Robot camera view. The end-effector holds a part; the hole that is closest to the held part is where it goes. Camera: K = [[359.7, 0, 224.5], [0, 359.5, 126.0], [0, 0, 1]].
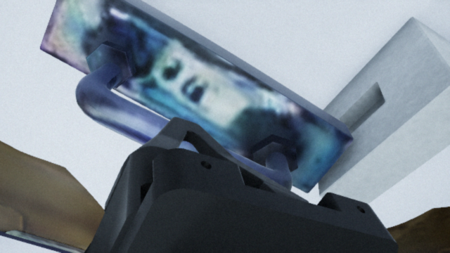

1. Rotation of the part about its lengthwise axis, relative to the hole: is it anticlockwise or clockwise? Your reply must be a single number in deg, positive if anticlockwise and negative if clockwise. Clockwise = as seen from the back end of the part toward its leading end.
13

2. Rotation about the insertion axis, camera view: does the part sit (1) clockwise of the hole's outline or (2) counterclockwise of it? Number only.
2

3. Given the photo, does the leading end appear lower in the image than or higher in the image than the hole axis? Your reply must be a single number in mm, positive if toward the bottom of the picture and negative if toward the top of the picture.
32.3

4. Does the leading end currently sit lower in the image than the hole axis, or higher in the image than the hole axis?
lower

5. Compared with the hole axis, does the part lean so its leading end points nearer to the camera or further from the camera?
nearer

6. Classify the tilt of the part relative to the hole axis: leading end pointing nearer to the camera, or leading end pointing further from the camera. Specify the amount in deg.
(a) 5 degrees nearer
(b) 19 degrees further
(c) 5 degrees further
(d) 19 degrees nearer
a

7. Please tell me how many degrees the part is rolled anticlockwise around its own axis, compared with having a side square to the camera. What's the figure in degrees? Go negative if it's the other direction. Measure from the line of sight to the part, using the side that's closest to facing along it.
-21
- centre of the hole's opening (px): (353, 118)
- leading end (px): (328, 159)
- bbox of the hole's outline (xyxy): [326, 80, 385, 153]
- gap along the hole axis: 2.8 mm
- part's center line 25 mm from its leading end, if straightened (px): (297, 144)
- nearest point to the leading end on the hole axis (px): (349, 116)
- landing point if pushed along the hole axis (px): (331, 161)
